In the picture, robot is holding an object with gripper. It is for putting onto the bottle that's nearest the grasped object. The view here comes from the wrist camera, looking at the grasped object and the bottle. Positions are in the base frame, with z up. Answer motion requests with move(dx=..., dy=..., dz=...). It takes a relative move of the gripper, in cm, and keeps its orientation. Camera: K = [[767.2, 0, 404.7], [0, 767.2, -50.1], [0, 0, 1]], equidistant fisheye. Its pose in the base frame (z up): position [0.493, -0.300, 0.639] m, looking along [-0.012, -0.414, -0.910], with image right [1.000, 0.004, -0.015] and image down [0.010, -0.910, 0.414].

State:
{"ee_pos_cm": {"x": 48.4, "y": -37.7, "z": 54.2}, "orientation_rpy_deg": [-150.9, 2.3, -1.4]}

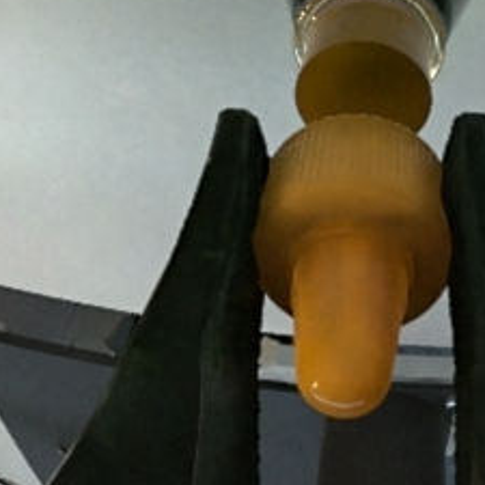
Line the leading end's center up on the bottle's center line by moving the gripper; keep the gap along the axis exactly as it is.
move(dx=0.0, dy=0.6, dz=0.0)
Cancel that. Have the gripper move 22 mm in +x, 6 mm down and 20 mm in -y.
move(dx=2.2, dy=-2.0, dz=-0.6)
